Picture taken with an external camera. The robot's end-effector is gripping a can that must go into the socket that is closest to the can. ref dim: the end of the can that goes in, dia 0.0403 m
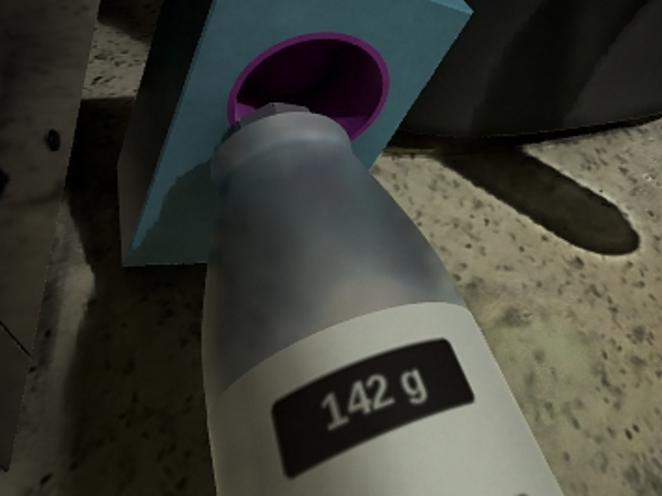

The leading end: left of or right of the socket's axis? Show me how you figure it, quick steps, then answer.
Leading end at (274, 136), socket at (312, 102)
Gap along the axis ≈ 2.8 mm
Pushed straight in, it lands at (272, 129)
Its miss has a component of 47.1 px left
Scale that way ≈ 3.72 px/mm
Offset = 47.1 / 3.72 = 12.7 mm
So: left
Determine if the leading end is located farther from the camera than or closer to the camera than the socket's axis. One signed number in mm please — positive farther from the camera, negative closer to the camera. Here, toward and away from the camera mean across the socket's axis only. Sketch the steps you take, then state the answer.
Leading end at (274, 136), socket at (312, 102)
Gap along the axis ≈ 2.8 mm
Pushed straight in, it lands at (272, 129)
Its miss has a component of 12.4 px farther from the camera
Scale that way ≈ 2.61 px/mm
Offset = 12.4 / 2.61 = 4.8 mm
So: 4.8
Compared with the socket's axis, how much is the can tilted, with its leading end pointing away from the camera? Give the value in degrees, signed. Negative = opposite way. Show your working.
Leading end at (274, 136)
50 mm back along its center line: (327, 300)
If it were straight, that would be at (328, 300)
The difference has a component of 0.0 px closer to the camera
At about 2.09 px/mm, that's 0.0 / 2.09 = 0.0 mm
Its tail end leans asin(0.0 / 50) = 0° that way
So: 0
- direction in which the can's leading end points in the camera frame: [-0.36, -0.69, 0.62]
